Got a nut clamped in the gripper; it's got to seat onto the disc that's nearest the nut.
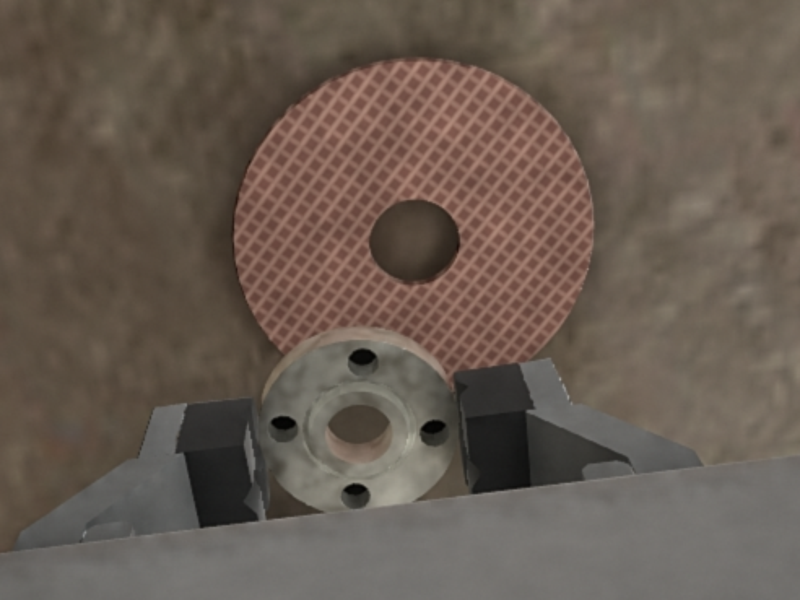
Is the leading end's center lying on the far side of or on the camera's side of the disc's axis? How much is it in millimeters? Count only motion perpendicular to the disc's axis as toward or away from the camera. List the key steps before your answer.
Leading end at [358, 415], disc at [414, 243]
Gap along the axis ≈ 32.9 mm
Pushed straight on, it lands at [352, 329]
Its miss has a component of 77.2 px away from the camera
Scale that way ≈ 5.22 px/mm
Offset = 77.2 / 5.22 = 14.8 mm
Final answer: 14.8 mm to the far side

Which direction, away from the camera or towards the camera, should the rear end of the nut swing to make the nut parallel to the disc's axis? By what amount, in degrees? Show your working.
Leading end at [358, 415]
10 mm back along its center line: [360, 448]
If it were straight, that would be at [360, 447]
The difference has a component of 0.5 px away from the camera
At about 6.06 px/mm, that's 0.5 / 6.06 = 0.1 mm
Its rear end leans asin(0.1 / 10) = 1° that way, so its leading end points towards the camera
Final answer: 1° towards

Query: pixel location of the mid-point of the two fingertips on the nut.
[358, 420]

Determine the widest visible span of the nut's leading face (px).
196

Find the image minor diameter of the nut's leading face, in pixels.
172

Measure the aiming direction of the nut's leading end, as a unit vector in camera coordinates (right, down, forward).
[-0.05, -0.39, 0.92]

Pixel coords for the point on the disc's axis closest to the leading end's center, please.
[431, 315]

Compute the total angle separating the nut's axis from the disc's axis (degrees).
0
